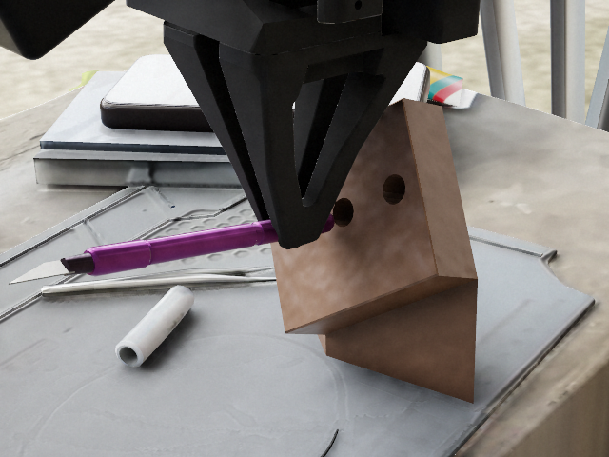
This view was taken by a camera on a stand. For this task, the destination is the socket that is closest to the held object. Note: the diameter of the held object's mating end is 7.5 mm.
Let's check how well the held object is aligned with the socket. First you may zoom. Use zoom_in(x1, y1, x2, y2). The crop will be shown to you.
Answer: zoom_in(290, 150, 390, 250)
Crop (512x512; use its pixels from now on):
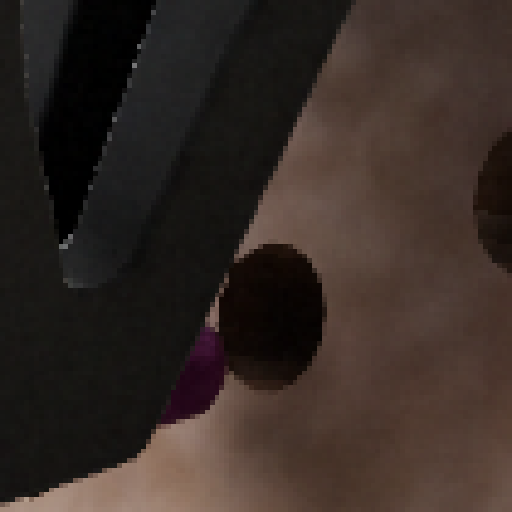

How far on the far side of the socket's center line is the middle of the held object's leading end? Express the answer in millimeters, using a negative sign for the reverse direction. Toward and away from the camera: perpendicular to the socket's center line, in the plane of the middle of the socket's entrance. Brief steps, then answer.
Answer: Leading end at (200, 360), socket at (270, 317)
Gap along the axis ≈ 2.9 mm
Pushed straight in, it lands at (231, 364)
Its miss has a component of 33.1 px to the far side
Scale that way ≈ 10.93 px/mm
Offset = 33.1 / 10.93 = 3.0 mm
Answer: 3.0

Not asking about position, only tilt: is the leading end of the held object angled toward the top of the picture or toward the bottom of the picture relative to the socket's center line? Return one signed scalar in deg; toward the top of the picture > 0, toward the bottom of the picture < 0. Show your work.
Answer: Leading end at (200, 360)
10 mm back along its center line: (86, 380)
If it were straight, that would be at (90, 348)
The difference has a component of 32.7 px toward the bottom of the picture
At about 15.62 px/mm, that's 32.7 / 15.62 = 2.1 mm
Its back end leans asin(2.1 / 10) = 12° that way, so its leading end points toward the top of the picture
Answer: 12

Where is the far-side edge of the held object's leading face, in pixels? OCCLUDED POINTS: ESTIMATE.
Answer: (163, 355)

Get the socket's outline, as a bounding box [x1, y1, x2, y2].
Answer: [217, 242, 324, 391]

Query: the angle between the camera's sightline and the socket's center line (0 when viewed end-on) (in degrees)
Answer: 44°

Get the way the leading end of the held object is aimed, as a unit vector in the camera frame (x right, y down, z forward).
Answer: [0.75, -0.13, 0.65]
